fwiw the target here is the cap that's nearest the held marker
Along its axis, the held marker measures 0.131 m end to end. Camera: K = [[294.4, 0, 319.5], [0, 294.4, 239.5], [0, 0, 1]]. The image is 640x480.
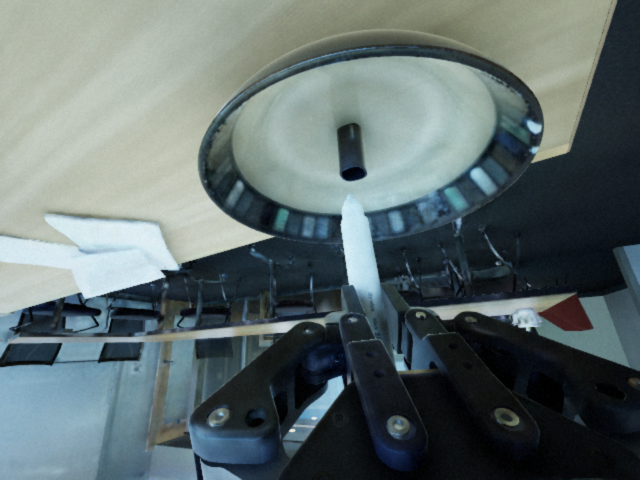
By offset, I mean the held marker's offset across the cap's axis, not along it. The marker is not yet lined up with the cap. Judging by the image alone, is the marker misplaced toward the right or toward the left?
Toward the left
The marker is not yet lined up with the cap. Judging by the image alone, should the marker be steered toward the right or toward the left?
Toward the right
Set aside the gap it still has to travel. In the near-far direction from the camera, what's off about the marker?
It's too far from the camera.
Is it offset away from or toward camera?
Away
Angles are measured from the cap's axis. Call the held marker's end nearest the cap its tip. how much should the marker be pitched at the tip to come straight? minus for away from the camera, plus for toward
+12°
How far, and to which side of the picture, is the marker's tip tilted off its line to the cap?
3° to the left
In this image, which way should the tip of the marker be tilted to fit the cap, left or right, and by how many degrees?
Right, 3 degrees
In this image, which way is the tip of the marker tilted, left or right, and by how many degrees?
Left, 3 degrees
